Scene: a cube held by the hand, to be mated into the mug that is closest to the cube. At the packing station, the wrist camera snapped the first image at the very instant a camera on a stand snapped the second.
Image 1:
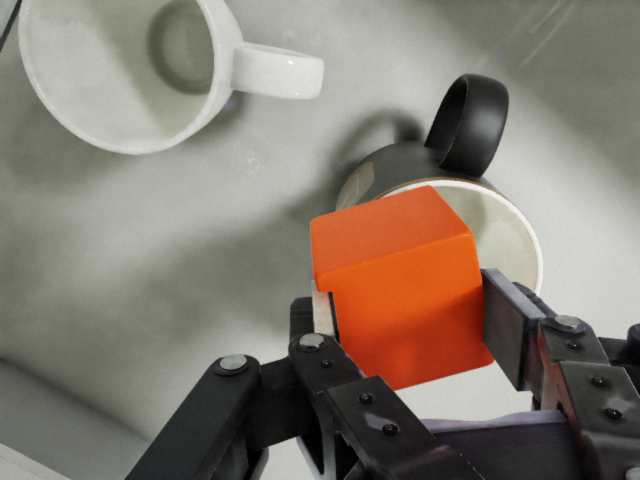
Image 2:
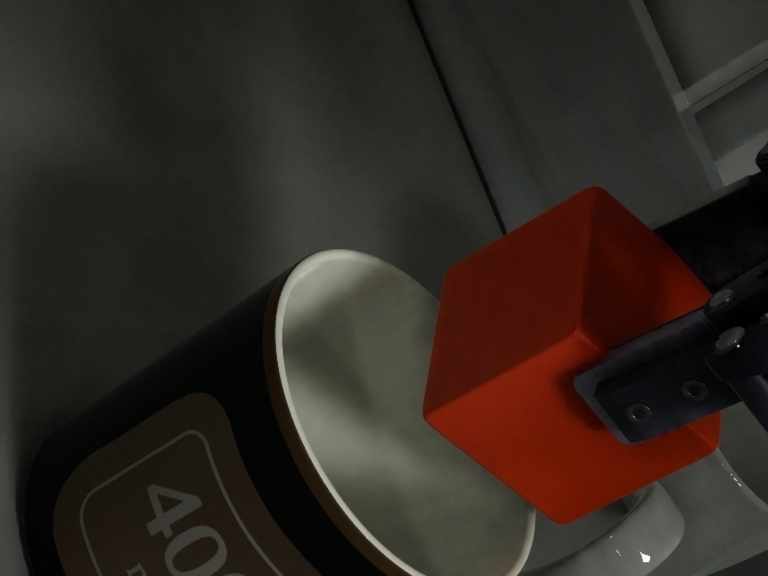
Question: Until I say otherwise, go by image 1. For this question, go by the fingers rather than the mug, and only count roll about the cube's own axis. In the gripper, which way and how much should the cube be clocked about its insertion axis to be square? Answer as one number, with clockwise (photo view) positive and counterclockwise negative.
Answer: 13°
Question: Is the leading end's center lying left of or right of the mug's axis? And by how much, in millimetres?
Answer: 17 mm left
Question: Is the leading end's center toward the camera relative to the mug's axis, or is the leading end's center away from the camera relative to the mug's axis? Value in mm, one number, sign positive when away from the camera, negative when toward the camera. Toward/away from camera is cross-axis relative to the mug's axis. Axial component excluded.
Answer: -22
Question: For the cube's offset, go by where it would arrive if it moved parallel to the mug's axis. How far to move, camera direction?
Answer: 22 mm away from the camera.
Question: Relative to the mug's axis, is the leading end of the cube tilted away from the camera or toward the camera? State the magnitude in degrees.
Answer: 2° toward
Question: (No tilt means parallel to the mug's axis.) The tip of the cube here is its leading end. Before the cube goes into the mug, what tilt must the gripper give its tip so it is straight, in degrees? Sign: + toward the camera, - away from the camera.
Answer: -2°
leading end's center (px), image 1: (384, 256)
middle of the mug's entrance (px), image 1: (434, 282)
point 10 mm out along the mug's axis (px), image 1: (439, 293)
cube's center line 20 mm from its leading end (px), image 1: (393, 279)
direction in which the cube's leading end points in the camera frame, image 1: [-0.05, -0.38, 0.92]
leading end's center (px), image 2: (501, 398)
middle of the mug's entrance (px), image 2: (411, 417)
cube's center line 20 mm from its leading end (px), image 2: (562, 365)
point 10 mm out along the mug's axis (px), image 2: (442, 399)
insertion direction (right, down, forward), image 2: [-0.73, 0.45, 0.51]
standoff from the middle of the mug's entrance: 9 mm
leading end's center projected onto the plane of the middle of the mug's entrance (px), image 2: (474, 413)
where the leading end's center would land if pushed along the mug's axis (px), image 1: (382, 248)
